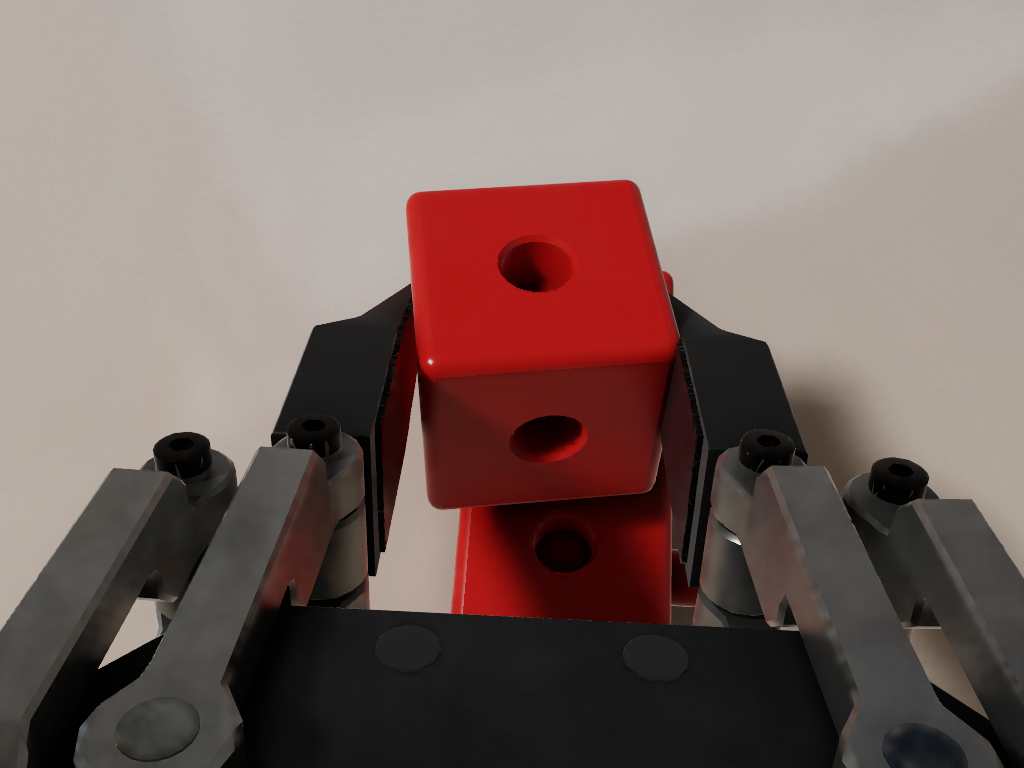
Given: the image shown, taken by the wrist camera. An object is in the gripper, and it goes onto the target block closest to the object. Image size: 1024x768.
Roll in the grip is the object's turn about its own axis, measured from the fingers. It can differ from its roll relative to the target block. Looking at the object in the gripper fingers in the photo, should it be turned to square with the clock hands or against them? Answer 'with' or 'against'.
with

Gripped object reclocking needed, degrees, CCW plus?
-8°

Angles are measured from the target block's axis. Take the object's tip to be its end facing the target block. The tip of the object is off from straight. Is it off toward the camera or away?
toward

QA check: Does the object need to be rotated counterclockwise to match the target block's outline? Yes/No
No

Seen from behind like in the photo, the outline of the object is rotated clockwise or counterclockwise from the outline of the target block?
counterclockwise

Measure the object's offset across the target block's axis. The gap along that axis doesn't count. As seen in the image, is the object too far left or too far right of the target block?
Too far left
